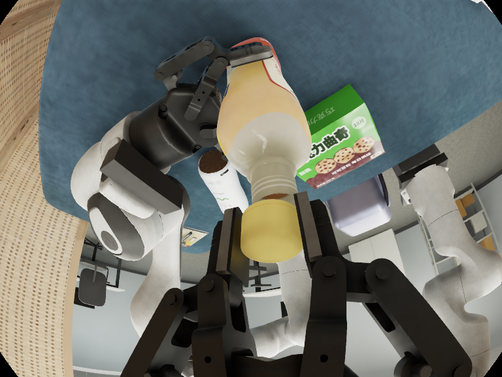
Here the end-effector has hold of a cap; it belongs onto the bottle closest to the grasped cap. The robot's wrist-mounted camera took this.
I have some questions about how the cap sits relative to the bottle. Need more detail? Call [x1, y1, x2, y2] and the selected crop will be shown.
[220, 170, 320, 270]
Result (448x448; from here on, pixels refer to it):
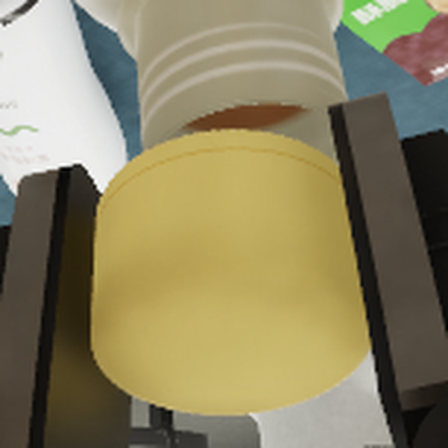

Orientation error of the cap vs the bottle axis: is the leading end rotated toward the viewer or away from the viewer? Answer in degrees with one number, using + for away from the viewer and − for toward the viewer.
14

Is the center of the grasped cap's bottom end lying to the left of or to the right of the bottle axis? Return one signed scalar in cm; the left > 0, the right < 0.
0.37

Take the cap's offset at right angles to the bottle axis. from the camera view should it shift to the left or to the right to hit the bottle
to the right

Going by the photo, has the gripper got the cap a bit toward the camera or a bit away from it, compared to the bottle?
A bit away from the camera, 1.2 mm.

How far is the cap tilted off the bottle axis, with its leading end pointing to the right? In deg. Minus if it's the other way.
3

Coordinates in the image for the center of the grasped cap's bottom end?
(227, 219)

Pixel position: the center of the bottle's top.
(250, 156)

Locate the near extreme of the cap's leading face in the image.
(215, 128)

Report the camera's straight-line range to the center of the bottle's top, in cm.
11.2 cm

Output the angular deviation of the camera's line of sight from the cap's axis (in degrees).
51°

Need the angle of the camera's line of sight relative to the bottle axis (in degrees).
61°

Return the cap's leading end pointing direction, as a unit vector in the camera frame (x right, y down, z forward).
[0.02, -0.67, 0.74]

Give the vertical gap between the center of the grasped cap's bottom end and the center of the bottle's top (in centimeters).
0.74 cm

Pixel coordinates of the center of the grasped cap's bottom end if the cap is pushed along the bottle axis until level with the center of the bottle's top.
(220, 165)

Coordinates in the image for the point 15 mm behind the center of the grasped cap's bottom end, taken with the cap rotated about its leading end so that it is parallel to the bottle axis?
(241, 340)
